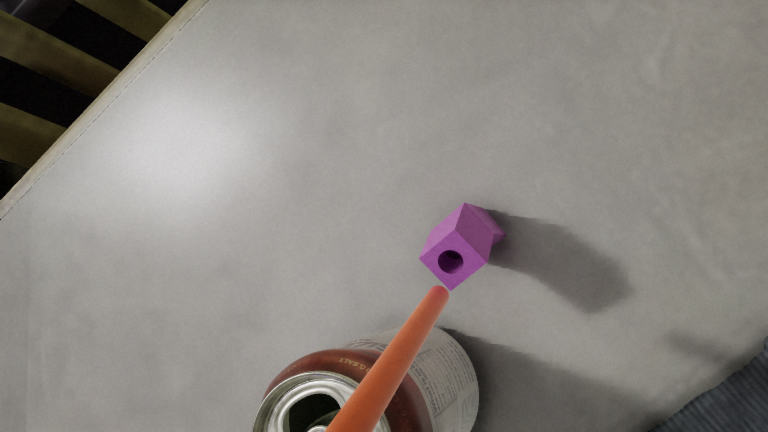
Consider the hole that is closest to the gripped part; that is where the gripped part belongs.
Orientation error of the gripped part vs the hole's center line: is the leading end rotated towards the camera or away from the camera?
Away
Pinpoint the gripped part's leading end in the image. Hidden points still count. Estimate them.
(438, 295)
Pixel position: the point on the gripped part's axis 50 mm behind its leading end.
(415, 331)
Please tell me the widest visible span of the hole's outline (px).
26 px
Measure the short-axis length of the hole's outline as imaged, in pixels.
23 px
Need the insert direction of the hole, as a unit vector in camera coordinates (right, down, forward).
[0.22, -0.35, 0.91]
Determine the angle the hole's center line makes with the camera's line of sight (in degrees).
26°
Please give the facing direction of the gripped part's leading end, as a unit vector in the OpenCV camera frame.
[0.22, -0.11, 0.97]
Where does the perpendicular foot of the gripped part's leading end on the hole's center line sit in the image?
(439, 296)
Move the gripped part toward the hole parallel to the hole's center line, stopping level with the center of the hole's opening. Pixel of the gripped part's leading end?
(450, 261)
